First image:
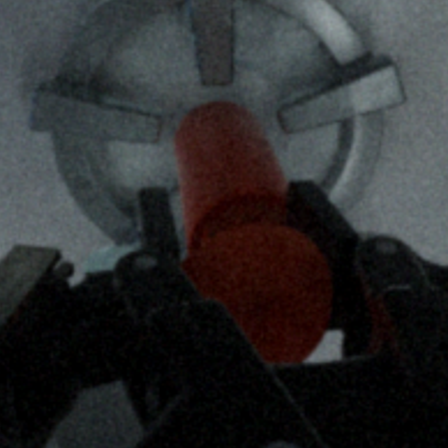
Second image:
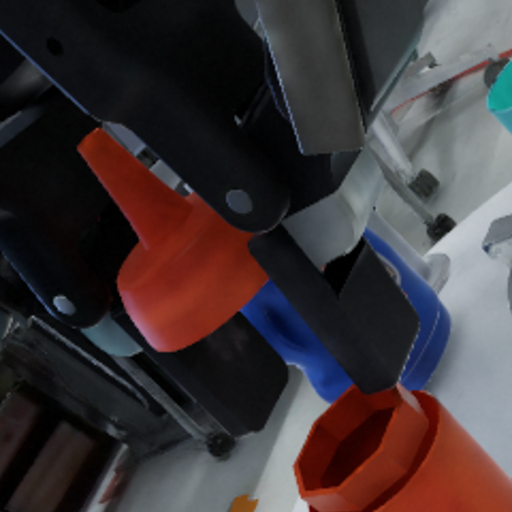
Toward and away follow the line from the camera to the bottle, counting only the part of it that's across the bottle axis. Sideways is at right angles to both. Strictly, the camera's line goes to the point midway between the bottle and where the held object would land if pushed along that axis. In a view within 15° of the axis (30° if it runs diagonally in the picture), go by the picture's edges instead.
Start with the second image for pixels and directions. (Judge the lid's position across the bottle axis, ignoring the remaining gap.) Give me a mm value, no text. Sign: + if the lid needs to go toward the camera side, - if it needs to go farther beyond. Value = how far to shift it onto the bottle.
14
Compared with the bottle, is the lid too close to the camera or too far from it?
Too far
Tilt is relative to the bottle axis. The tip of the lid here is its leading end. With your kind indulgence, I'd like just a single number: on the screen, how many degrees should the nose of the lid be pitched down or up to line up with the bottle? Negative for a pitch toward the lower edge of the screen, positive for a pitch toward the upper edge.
+4°
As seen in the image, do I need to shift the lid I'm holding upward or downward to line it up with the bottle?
downward
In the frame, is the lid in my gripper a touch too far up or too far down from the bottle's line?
up
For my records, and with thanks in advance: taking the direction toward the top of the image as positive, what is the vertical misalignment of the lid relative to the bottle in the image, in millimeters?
+7 mm
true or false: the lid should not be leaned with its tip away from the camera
true
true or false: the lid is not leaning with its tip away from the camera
false
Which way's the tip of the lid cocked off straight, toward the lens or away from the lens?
Away
